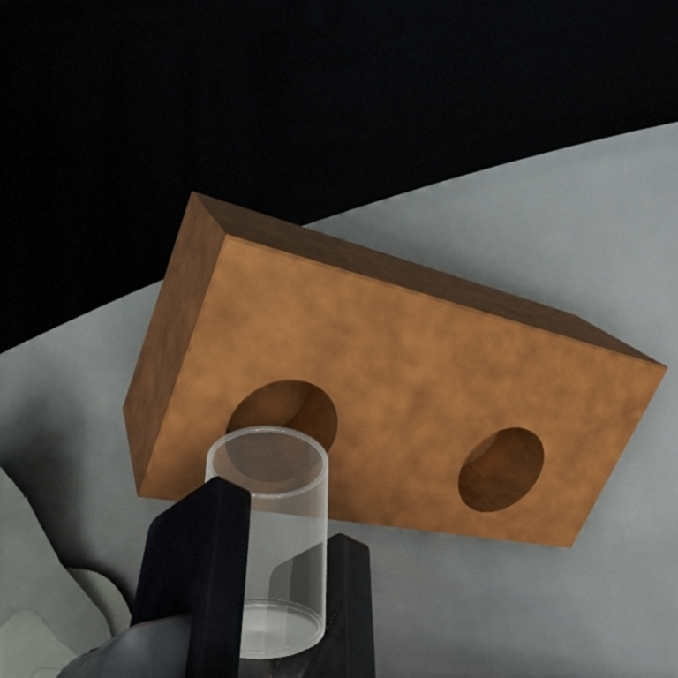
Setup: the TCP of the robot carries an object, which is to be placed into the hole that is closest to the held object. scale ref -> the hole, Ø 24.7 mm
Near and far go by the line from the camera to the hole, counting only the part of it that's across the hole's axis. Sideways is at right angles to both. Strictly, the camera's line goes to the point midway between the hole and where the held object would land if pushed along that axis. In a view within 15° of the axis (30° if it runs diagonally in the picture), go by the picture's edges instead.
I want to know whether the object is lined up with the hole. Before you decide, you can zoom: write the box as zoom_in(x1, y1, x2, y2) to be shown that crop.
zoom_in(60, 318, 420, 678)
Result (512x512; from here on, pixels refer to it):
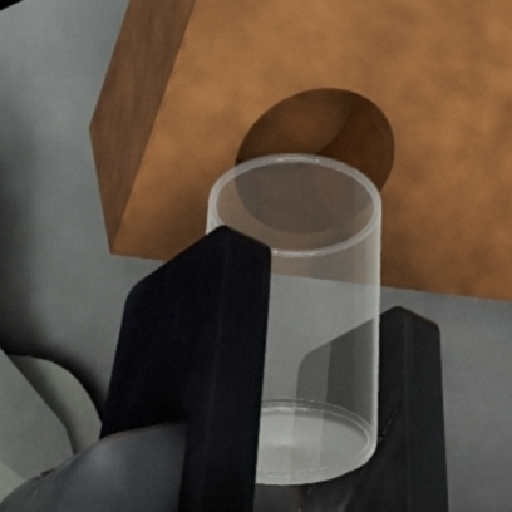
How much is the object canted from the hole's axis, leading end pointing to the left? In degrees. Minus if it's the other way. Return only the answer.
-24
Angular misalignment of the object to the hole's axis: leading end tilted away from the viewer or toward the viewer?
toward
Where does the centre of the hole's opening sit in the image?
[316, 162]
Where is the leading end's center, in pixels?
[295, 205]
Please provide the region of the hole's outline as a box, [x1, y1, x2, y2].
[234, 88, 394, 233]
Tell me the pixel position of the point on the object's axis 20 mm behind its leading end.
[288, 337]
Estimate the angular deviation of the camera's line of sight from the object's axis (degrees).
55
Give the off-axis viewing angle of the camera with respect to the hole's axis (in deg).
35
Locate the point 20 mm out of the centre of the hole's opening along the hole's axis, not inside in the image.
[358, 238]
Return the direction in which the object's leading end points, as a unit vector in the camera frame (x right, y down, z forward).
[-0.03, -0.71, 0.70]
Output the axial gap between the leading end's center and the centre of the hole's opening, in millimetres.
8.4
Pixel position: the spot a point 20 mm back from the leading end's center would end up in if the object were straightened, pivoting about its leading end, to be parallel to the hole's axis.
[337, 292]
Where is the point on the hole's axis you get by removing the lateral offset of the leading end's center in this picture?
[332, 192]
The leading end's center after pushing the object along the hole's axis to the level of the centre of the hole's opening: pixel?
[281, 175]
